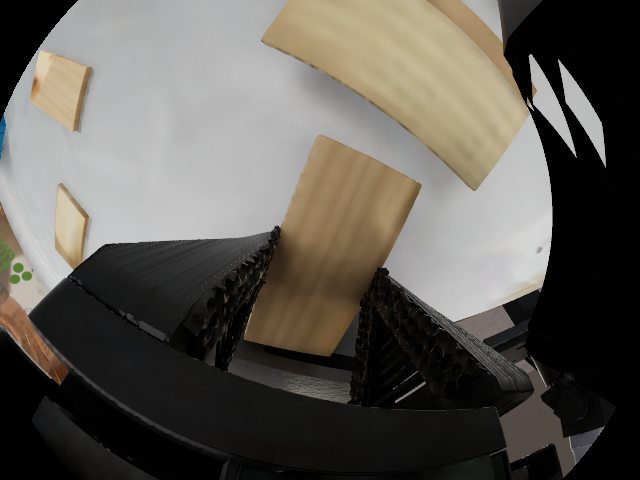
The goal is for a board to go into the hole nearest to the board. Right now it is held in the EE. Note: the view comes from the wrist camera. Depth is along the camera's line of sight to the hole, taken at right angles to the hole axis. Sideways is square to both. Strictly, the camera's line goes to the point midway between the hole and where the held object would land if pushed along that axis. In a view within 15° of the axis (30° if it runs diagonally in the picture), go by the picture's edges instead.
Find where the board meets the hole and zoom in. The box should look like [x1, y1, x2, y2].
[210, 110, 500, 400]
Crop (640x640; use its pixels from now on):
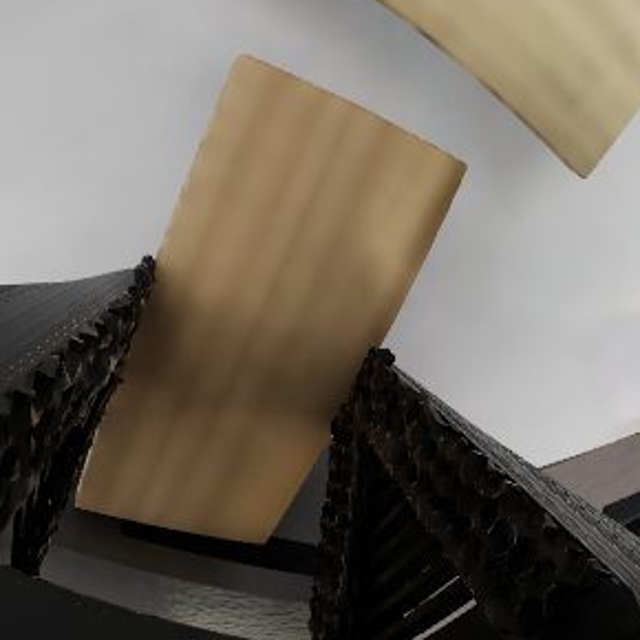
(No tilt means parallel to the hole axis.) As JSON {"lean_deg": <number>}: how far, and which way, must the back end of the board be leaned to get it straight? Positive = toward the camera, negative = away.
{"lean_deg": 12}
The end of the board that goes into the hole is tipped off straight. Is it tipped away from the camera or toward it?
toward
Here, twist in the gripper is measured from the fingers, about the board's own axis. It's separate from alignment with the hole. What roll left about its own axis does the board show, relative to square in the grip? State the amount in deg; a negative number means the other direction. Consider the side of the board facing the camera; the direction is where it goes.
-9
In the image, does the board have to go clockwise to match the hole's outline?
Yes.
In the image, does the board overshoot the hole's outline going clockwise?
No.
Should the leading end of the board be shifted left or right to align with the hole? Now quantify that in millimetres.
13.3 mm right
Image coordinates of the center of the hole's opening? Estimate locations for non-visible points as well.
(225, 542)
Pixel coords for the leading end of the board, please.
(172, 521)
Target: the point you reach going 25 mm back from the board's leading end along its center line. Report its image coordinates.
(209, 445)
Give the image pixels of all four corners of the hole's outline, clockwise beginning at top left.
(126, 499), (316, 544), (319, 577), (119, 534)
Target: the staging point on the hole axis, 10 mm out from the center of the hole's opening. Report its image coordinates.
(240, 523)
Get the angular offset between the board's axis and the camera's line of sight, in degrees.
47
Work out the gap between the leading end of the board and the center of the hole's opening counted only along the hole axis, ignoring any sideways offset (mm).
1.6
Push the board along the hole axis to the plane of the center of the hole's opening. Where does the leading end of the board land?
(170, 524)
